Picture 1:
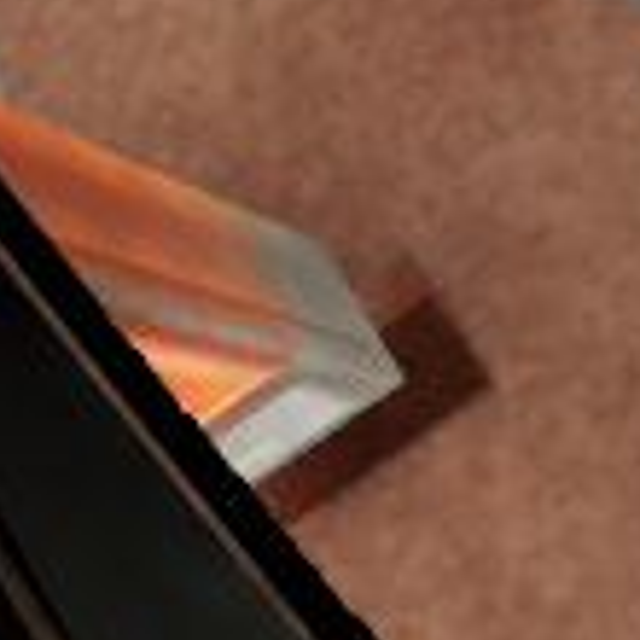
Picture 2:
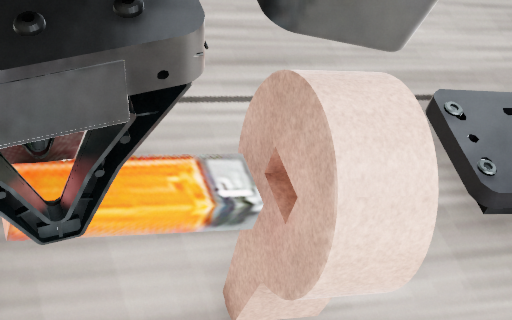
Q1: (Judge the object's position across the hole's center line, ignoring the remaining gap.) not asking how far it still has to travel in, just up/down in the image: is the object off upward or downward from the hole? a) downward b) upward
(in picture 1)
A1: a

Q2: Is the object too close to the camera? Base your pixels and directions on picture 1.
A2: No.

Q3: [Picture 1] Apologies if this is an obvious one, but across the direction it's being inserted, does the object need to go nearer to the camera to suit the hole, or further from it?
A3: nearer

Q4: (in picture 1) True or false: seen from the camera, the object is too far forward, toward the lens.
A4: False
